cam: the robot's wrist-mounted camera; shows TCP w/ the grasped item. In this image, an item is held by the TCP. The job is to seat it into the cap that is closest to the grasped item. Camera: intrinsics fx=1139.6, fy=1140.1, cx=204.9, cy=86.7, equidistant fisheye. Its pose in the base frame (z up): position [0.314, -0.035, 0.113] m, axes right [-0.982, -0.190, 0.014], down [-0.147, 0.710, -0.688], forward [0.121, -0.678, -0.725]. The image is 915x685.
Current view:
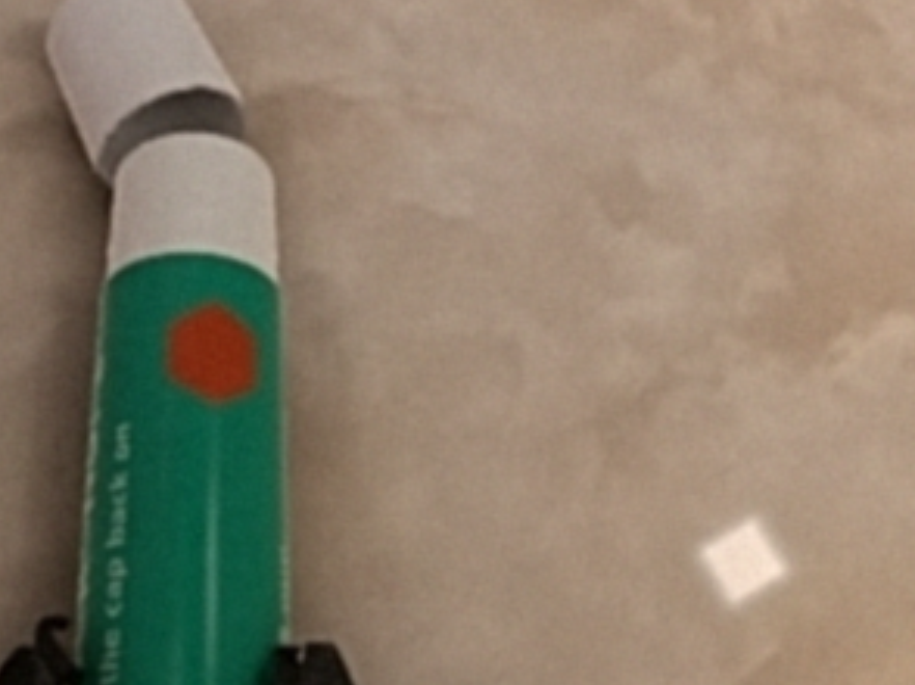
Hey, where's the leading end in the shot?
x=194, y=181
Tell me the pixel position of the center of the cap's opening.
x=173, y=144
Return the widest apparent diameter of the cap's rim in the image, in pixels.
155
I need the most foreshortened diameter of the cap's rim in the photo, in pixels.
94
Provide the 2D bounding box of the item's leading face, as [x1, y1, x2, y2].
[116, 131, 272, 226]
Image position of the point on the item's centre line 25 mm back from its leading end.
x=189, y=377
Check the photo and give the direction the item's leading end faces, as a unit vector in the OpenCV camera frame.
[0.01, -0.74, 0.67]
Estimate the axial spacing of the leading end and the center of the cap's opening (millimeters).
7.5
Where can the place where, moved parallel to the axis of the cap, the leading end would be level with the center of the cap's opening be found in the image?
x=171, y=135
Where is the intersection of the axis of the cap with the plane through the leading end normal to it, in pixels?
x=196, y=191
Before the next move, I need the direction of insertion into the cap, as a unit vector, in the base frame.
[0.54, -0.84, 0.00]
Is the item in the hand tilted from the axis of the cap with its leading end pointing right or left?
Right
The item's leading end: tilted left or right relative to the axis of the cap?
Right
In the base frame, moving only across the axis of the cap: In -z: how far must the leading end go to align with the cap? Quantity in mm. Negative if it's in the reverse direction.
1.8
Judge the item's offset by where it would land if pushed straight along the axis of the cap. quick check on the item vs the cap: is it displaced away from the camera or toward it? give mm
toward the camera, 1.9 mm
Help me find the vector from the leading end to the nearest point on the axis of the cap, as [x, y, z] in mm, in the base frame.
[-0.2, -0.2, -1.8]
